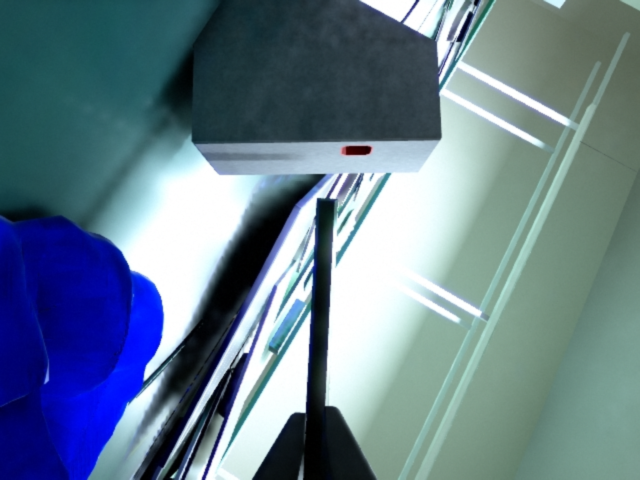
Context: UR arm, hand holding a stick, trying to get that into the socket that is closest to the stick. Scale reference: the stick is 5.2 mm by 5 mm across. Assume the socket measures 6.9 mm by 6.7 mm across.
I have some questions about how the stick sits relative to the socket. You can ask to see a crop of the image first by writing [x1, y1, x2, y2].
[230, 100, 440, 310]
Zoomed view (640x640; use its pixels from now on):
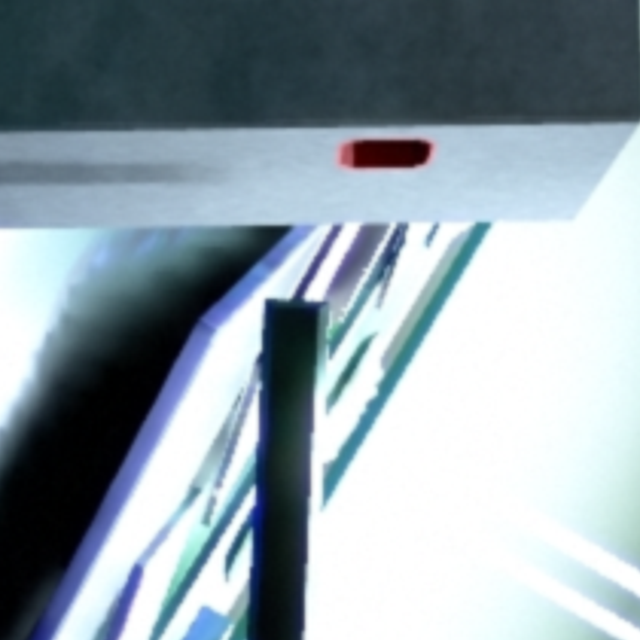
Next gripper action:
Swing the stick's rear end 4° to the right, pivoting on its leading end. Move the stick 7.2 mm to the right and 3.7 mm nearer to the camera. Then slide it straight in.
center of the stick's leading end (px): (297,304)
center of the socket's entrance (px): (385,154)
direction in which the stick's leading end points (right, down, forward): [0.05, -0.99, 0.14]
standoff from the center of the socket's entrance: 11.1 mm
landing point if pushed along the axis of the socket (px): (295,171)
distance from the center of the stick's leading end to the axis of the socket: 8.1 mm
